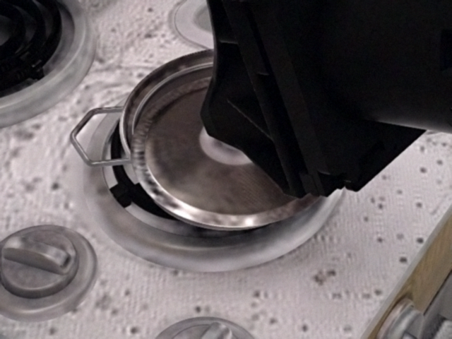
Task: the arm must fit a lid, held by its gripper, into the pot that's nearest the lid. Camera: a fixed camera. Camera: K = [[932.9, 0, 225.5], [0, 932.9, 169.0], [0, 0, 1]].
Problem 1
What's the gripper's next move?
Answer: Shift the lid 3 mm left and 20 mm away from the camera. Then guide it straight in.
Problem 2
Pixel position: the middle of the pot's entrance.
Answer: [229, 117]
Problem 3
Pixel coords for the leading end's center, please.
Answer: [237, 145]
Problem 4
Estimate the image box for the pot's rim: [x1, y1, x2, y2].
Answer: [124, 49, 336, 197]
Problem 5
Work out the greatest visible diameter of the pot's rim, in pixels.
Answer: 212 px
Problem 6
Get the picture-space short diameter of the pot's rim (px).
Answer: 146 px
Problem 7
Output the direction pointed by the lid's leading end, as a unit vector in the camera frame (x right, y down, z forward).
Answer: [0.02, 0.68, 0.73]
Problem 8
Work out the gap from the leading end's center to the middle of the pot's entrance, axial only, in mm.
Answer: 2 mm
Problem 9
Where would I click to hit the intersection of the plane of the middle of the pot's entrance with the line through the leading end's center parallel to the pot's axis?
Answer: [237, 149]
